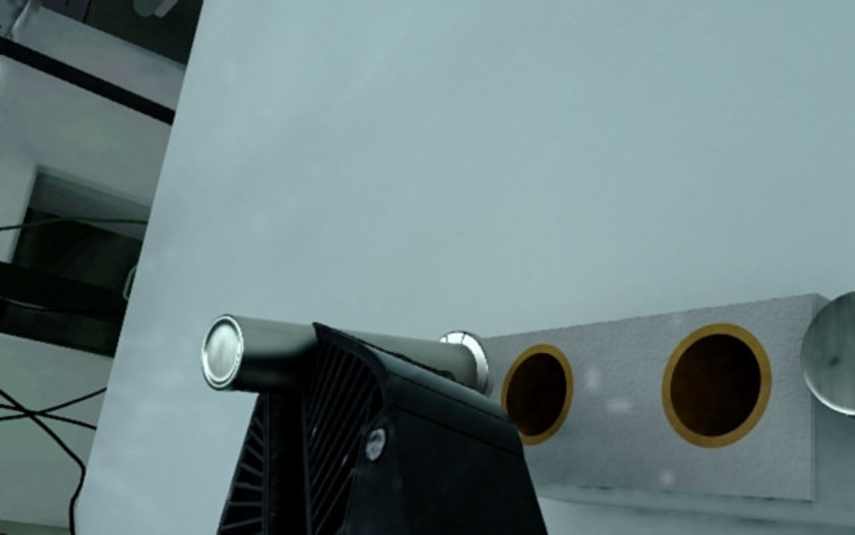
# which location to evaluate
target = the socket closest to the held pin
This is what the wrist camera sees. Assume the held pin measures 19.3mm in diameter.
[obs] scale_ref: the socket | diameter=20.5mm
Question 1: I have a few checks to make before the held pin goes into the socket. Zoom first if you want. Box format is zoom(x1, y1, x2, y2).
zoom(220, 25, 730, 535)
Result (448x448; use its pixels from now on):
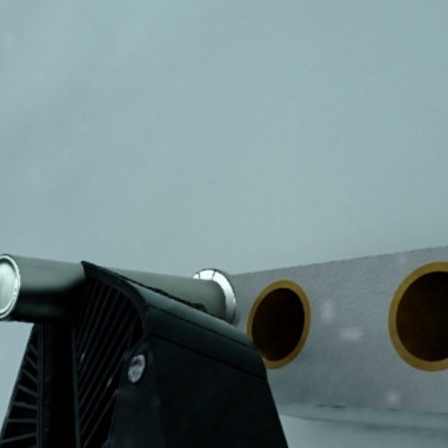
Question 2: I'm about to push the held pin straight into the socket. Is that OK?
Not yet. Swing the held pin's tail end 7° toward the top of the picture and 11° to the far side, pivoting on its leading end. Then guide it straight in.
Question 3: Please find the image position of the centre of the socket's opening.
(277, 324)
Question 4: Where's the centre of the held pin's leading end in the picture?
(214, 306)
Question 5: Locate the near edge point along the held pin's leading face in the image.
(242, 313)
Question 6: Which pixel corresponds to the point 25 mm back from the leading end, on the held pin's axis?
(143, 300)
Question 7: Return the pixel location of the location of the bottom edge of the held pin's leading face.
(207, 343)
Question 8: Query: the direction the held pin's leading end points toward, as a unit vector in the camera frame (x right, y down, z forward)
[0.70, 0.15, 0.70]
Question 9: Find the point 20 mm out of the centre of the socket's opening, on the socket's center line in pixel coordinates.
(222, 308)
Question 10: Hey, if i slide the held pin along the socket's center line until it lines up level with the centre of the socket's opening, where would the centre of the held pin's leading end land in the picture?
(277, 325)
